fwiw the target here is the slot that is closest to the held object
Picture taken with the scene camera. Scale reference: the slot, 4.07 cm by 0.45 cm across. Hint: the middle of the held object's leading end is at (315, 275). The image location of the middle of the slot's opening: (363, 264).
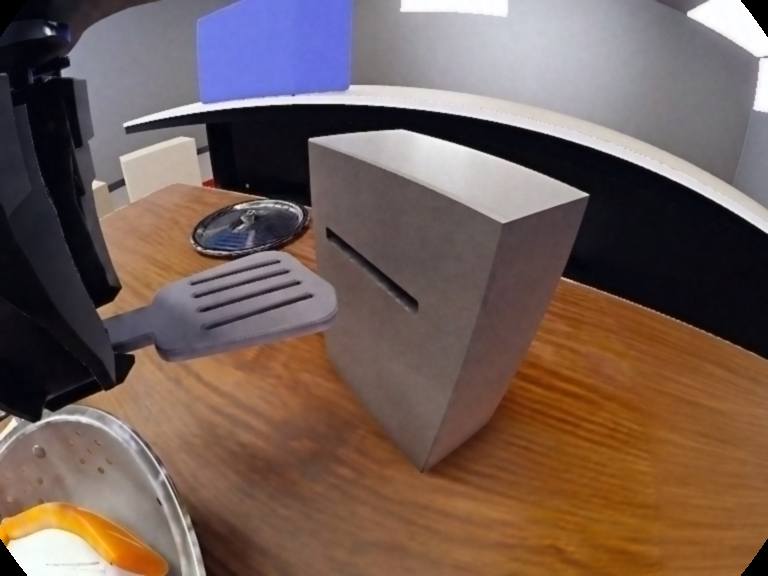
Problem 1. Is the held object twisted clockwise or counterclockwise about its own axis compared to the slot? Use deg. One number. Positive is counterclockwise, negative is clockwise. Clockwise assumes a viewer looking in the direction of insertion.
6
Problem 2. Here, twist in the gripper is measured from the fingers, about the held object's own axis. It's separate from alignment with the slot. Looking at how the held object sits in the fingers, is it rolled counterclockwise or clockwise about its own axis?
Counterclockwise
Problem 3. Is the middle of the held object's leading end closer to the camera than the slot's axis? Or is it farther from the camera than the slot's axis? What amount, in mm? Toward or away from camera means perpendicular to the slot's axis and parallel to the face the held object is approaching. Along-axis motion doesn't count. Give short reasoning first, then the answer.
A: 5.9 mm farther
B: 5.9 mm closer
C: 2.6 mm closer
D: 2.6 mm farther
Leading end at (315, 275), slot at (363, 264)
Gap along the axis ≈ 10.6 mm
Pushed straight in, it lands at (352, 262)
Its miss has a component of 10.2 px farther from the camera
Scale that way ≈ 1.74 px/mm
Offset = 10.2 / 1.74 = 5.9 mm
Answer: A
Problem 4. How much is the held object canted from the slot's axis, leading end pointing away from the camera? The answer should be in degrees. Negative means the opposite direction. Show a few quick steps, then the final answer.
If it were straight, the held object would be seen about 72° from end-on
It's seen about 68° from end-on
Its rear end leans 72 - 68 = 4° closer to the camera, so its leading end points farther from the camera
Answer: 4
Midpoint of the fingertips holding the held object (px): (84, 346)
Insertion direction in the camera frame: [0.81, -0.33, 0.49]
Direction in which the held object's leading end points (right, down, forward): [0.79, -0.26, 0.55]
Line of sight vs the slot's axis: 63 deg
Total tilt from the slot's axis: 6 deg
